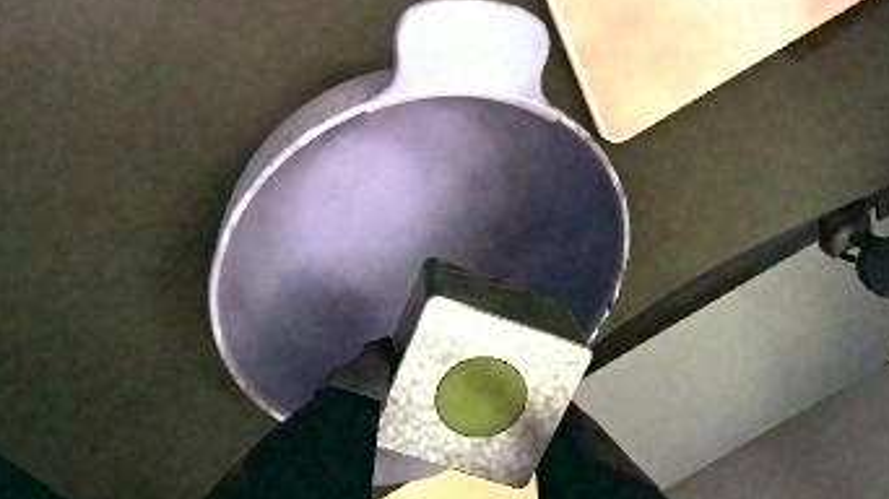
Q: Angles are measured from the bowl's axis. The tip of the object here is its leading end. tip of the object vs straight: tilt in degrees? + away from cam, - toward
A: +15.0°
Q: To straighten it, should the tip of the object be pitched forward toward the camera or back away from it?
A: The tip should be pitched forward toward the camera.
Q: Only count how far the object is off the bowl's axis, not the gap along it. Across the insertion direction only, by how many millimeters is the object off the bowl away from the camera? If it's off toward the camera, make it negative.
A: -1.4 mm
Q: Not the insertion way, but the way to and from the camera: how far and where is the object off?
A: 1.4 mm too close to the camera
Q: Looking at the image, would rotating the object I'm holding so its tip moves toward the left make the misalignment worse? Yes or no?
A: No
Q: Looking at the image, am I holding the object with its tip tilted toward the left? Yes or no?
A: No
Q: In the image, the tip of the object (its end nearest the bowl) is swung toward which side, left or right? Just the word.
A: right
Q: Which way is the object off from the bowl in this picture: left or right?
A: right
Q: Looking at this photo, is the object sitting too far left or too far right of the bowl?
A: It's sitting too far right.
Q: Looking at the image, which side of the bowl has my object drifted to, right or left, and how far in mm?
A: Right, 2.2 mm
